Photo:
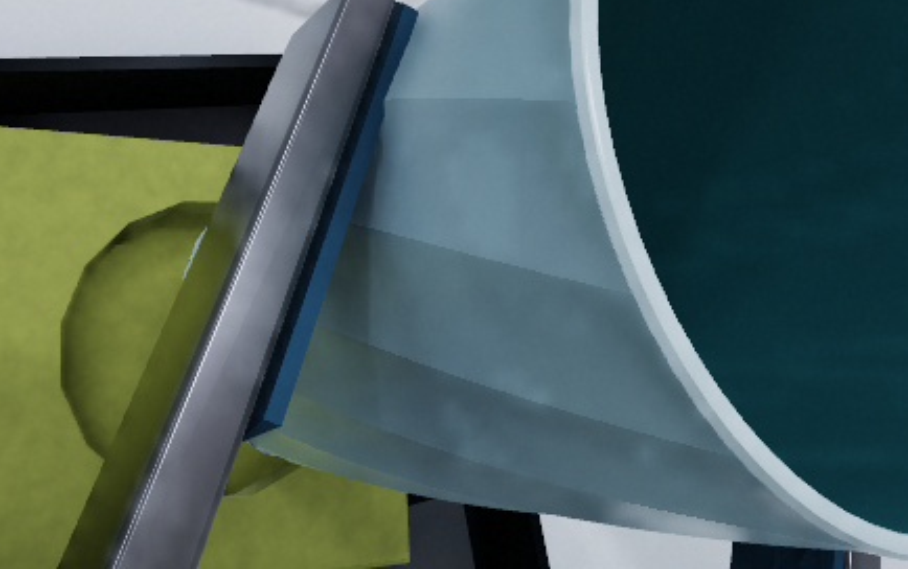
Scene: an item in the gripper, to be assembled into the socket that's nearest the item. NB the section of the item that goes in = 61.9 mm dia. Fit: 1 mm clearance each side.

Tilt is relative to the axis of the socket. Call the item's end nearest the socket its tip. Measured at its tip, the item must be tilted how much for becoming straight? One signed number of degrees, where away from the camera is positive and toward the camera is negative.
+6°

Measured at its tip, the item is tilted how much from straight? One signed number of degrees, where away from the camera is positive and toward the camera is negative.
-6°

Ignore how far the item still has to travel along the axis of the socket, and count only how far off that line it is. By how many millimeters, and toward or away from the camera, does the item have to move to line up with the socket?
13 mm toward the camera.
